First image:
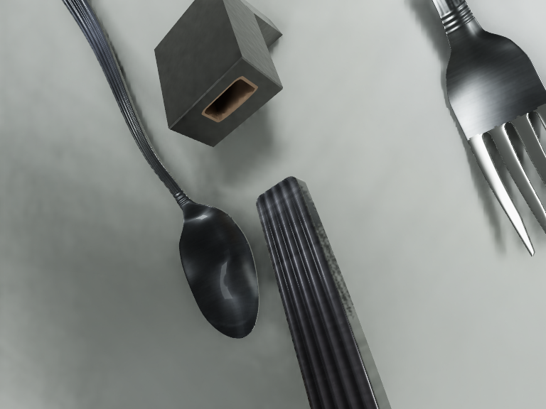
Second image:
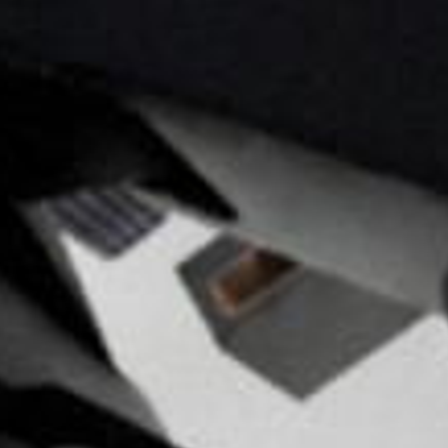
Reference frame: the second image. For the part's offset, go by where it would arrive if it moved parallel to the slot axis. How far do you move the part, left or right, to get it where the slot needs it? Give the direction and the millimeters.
5.5 mm right
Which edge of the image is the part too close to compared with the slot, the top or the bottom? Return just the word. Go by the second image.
bottom
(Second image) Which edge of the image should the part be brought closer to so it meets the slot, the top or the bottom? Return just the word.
top
